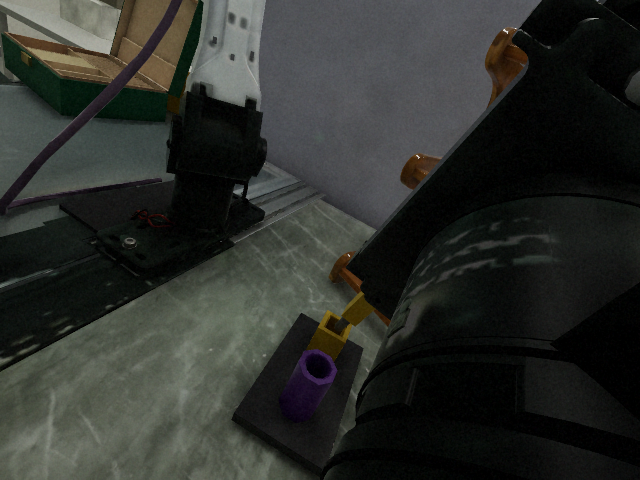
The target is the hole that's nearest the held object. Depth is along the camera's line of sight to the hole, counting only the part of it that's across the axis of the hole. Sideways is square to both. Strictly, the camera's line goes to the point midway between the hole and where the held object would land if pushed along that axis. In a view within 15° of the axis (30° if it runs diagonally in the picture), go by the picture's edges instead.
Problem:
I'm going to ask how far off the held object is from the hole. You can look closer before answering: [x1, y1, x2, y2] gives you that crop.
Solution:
[280, 270, 380, 370]
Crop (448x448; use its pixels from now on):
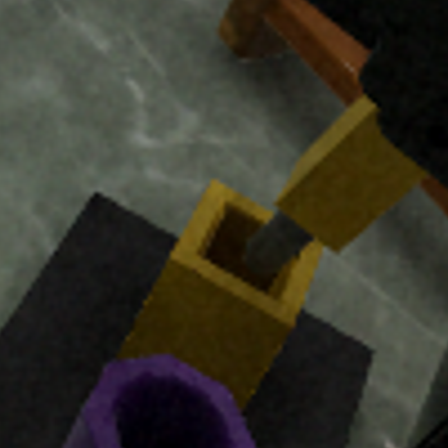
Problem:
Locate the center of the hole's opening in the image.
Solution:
(250, 248)
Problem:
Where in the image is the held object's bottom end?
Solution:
(256, 261)
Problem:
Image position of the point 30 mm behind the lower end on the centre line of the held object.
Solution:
(341, 182)
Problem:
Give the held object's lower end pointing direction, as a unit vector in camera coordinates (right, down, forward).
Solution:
[-0.46, 0.64, 0.61]
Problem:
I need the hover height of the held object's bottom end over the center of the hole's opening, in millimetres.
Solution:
2 mm
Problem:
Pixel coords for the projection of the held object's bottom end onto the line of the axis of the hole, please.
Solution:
(255, 240)
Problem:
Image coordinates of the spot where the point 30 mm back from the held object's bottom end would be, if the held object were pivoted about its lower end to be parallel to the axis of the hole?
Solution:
(320, 149)
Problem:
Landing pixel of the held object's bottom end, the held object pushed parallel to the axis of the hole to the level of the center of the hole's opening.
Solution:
(252, 269)
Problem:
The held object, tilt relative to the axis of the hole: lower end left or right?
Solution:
left
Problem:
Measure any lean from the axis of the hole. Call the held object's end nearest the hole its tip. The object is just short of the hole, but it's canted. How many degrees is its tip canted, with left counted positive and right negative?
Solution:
+12°
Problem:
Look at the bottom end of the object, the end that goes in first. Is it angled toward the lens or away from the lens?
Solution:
away
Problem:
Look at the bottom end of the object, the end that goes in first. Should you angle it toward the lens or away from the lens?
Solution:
toward
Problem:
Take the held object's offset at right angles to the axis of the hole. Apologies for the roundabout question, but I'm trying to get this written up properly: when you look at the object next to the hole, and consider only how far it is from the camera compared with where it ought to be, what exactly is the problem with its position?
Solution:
It's too close to the camera
